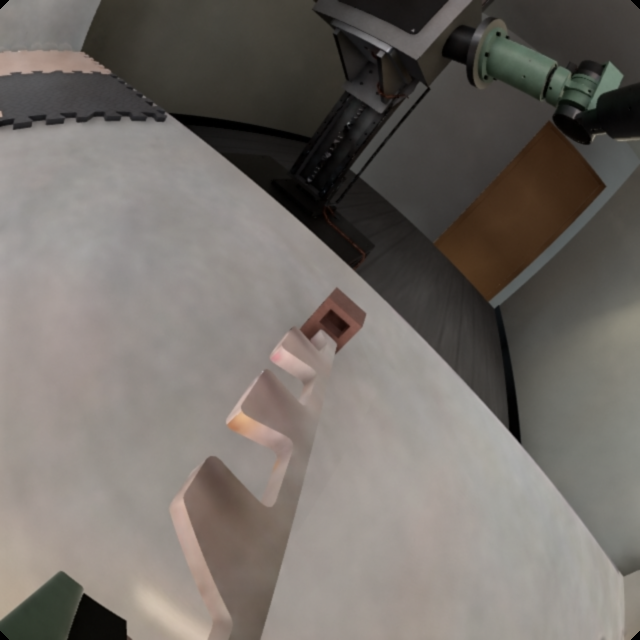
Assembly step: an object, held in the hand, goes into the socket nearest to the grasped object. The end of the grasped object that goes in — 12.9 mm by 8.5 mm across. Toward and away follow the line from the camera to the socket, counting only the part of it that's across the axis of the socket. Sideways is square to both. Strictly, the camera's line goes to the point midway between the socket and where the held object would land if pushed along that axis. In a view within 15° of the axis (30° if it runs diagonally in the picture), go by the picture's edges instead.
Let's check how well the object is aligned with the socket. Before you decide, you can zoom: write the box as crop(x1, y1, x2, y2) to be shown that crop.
crop(270, 290, 380, 400)
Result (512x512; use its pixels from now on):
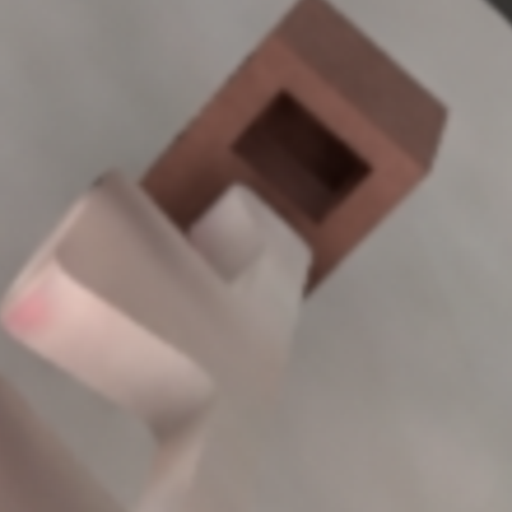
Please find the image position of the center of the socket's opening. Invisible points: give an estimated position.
(300, 158)
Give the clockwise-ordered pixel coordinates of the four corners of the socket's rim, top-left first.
(282, 87), (375, 168), (318, 227), (228, 147)
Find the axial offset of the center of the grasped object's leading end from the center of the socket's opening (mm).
6.5 mm
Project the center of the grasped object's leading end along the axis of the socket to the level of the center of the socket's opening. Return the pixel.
(263, 217)
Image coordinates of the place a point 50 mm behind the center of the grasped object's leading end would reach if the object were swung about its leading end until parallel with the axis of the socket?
(134, 431)
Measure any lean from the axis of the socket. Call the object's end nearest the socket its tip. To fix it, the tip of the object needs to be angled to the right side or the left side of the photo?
It needs to be angled to the right side.
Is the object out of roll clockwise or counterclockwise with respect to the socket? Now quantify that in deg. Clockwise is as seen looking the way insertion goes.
clockwise, 3°
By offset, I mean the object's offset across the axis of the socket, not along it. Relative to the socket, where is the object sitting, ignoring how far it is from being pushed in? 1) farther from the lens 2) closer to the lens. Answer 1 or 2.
1
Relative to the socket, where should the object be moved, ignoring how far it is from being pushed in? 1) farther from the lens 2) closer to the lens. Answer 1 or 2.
2
